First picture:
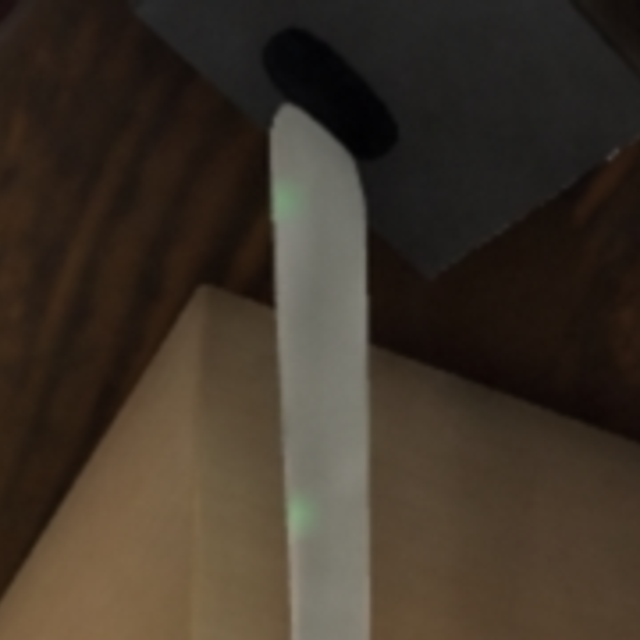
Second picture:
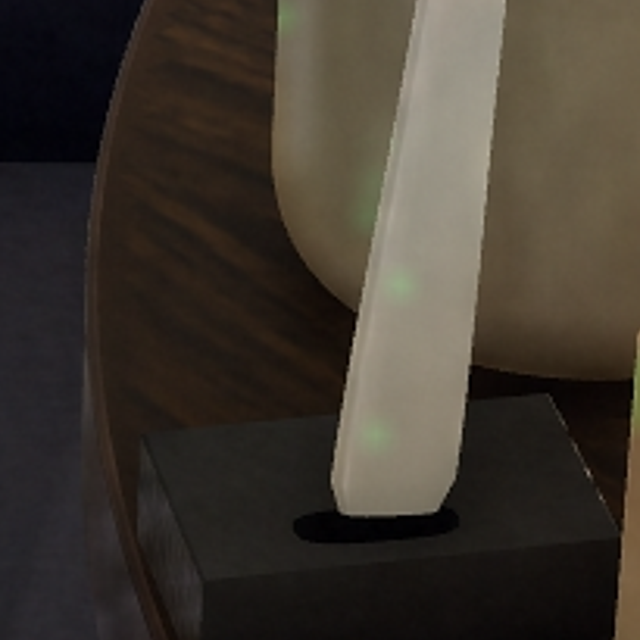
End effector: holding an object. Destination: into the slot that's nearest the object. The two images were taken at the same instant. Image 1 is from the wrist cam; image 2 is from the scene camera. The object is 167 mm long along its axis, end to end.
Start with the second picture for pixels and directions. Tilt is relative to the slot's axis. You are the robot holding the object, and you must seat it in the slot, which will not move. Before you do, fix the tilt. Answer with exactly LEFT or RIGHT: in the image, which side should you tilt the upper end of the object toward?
LEFT
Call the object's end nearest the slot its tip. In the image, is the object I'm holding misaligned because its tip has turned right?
No
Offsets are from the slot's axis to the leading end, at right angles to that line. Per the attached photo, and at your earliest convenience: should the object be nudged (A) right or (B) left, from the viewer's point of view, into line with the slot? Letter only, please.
B
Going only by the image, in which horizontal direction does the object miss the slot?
Rightward
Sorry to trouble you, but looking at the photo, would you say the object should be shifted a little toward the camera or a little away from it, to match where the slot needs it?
away
